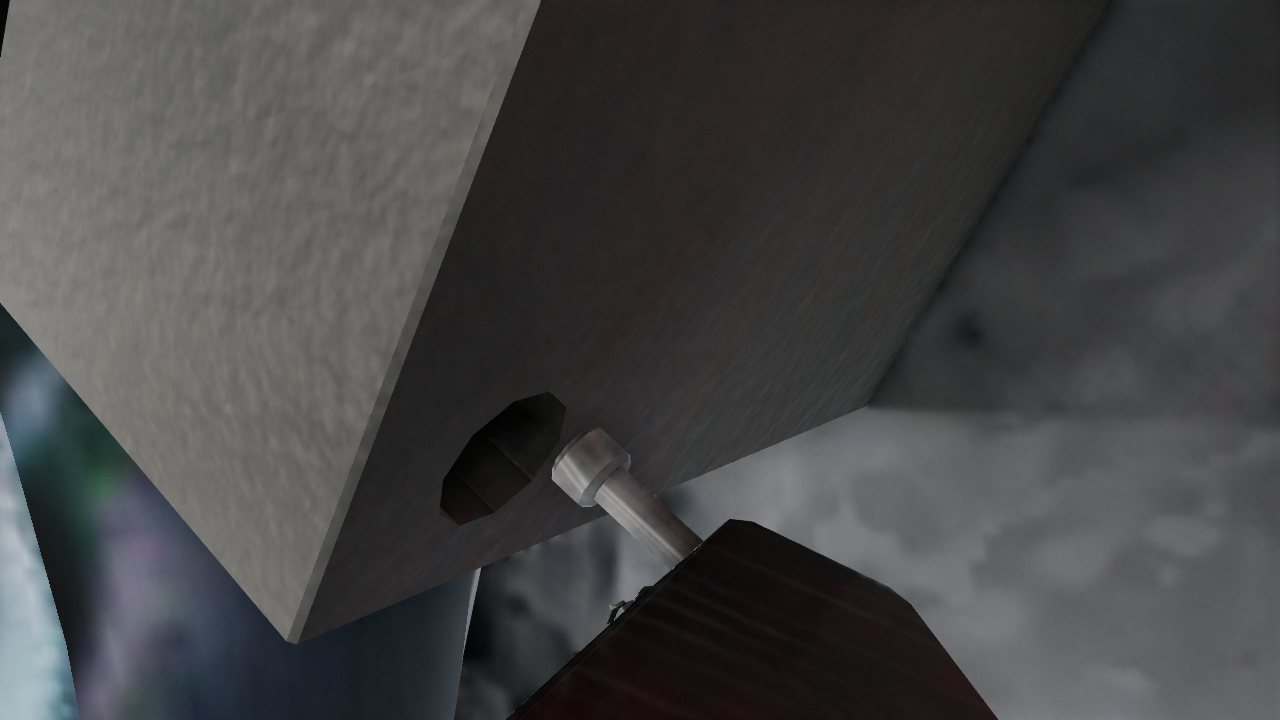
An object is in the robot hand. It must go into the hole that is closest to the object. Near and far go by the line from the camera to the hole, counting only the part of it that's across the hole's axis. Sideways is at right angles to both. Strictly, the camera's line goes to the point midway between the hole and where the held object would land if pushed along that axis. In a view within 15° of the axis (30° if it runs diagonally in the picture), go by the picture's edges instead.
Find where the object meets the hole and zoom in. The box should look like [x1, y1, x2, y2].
[350, 190, 770, 610]
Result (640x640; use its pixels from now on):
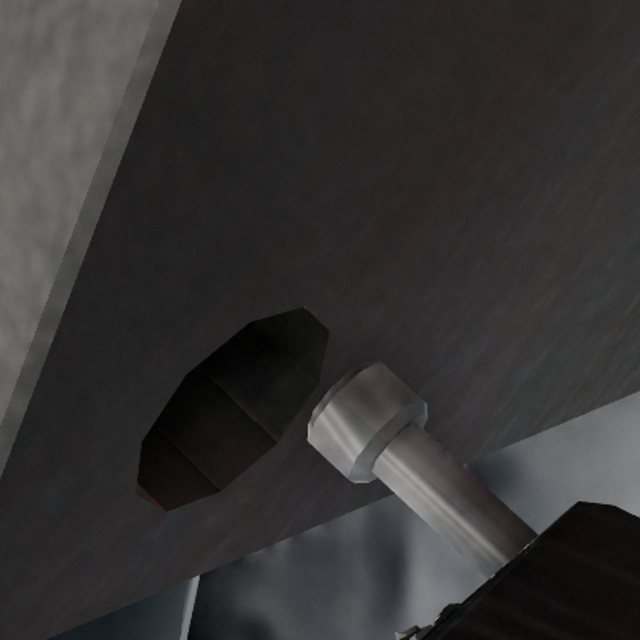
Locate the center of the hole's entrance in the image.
(234, 410)
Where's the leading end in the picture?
(339, 396)
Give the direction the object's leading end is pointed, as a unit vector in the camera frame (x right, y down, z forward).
[-0.72, -0.63, 0.28]
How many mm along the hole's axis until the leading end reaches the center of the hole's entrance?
2.9 mm
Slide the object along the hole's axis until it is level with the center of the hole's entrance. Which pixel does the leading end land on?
(289, 349)
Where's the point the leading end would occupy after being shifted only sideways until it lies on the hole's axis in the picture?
(284, 458)
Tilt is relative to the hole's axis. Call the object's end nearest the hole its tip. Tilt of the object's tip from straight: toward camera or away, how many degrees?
Toward, 8°
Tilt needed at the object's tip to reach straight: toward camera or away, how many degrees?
Away, 8°
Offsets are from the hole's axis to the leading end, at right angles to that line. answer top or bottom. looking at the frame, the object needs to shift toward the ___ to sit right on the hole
bottom
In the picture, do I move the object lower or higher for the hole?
Move it lower in the picture.
